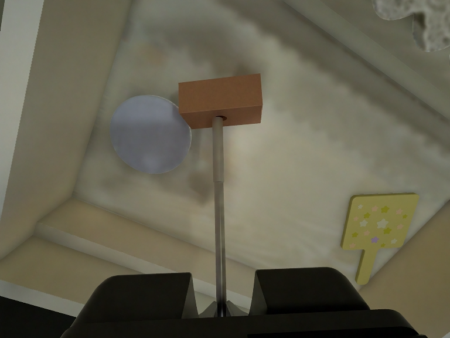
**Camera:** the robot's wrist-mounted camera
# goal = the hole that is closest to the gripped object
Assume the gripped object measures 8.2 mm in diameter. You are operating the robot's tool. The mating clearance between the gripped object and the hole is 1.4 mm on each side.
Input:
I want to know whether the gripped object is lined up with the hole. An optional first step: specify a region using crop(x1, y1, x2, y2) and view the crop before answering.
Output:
crop(150, 80, 250, 180)
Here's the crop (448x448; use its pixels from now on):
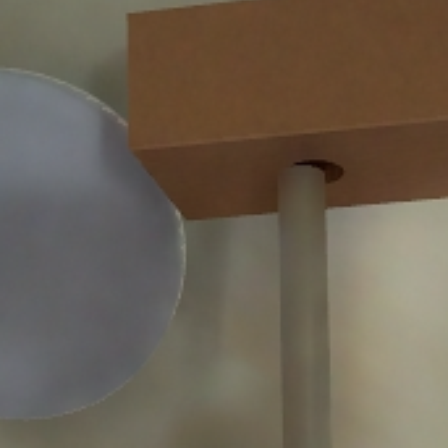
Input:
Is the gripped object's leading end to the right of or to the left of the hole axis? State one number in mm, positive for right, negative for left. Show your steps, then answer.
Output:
Leading end at (301, 175), hole at (313, 173)
Gap along the axis ≈ 3.0 mm
Pushed straight in, it lands at (300, 159)
Its miss has a component of 12.3 px left
Scale that way ≈ 5.58 px/mm
Offset = 12.3 / 5.58 = 2.2 mm
Final answer: -2.2
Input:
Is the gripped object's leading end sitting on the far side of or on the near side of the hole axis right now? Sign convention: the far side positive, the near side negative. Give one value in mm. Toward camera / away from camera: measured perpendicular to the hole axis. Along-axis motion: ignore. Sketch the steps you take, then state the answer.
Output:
Leading end at (301, 175), hole at (313, 173)
Gap along the axis ≈ 3.0 mm
Pushed straight in, it lands at (300, 159)
Its miss has a component of 14.4 px to the near side
Scale that way ≈ 2.35 px/mm
Offset = 14.4 / 2.35 = 6.1 mm
Final answer: -6.1
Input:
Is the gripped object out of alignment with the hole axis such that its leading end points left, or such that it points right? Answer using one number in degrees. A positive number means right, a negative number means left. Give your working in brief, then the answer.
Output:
Leading end at (301, 175)
30 mm back along its center line: (305, 341)
If it were straight, that would be at (307, 342)
The difference has a component of 2.6 px left
At about 5.9 px/mm, that's 2.6 / 5.9 = 0.4 mm
Its tail end leans asin(0.4 / 30) = 1° that way, so its leading end points right
Final answer: 1
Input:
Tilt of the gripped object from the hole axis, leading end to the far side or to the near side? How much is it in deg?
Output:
0°
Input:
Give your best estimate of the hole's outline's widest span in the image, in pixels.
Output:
61 px
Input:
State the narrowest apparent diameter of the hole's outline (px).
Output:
25 px
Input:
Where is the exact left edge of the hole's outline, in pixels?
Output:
(283, 174)
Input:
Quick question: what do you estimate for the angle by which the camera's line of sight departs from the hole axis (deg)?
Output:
66°
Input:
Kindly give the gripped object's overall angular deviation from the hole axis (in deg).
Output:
1°
